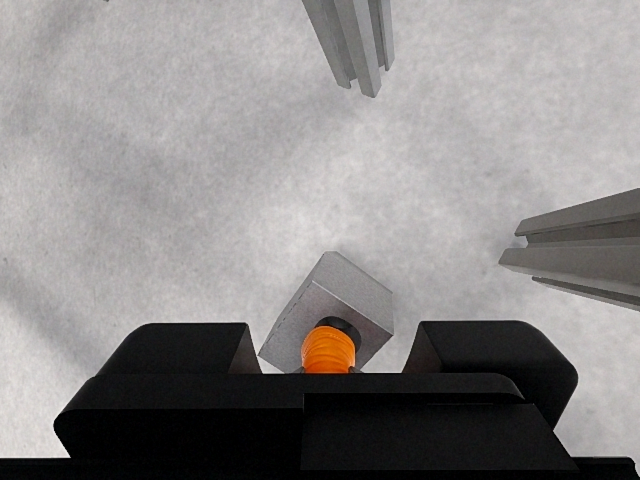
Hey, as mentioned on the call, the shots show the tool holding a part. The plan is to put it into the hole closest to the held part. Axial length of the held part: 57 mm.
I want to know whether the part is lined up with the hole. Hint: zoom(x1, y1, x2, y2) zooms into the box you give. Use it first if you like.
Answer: zoom(270, 260, 380, 370)
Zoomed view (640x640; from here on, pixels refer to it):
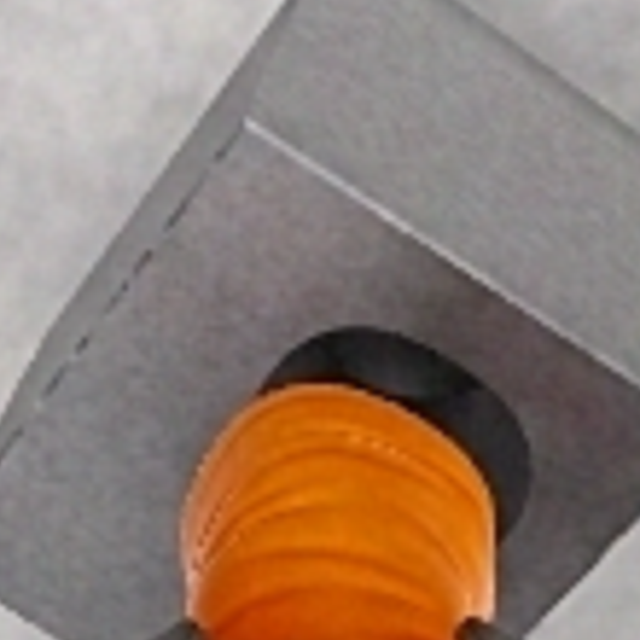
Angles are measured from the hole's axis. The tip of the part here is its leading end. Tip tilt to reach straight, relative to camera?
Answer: 8° toward the camera.
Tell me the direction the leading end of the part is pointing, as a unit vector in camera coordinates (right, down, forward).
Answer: [0.03, -0.24, 0.97]
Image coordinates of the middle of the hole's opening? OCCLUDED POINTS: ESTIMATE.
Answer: (377, 459)
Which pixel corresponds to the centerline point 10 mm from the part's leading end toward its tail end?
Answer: (331, 581)
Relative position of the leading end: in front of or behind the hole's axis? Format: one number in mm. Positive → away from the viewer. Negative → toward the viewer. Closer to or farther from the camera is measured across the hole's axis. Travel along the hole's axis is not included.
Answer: -3.4
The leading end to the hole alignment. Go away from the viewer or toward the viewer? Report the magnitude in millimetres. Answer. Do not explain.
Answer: away, 3.4 mm
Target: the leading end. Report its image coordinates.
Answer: (331, 519)
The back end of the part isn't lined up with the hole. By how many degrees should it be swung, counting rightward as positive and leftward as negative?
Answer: -8°
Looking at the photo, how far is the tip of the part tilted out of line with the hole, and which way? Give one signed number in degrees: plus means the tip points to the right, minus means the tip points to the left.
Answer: -8°
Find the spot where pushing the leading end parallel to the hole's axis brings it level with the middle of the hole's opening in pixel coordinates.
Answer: (354, 427)
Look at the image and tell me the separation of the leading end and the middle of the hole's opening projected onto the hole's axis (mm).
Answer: 14.9 mm
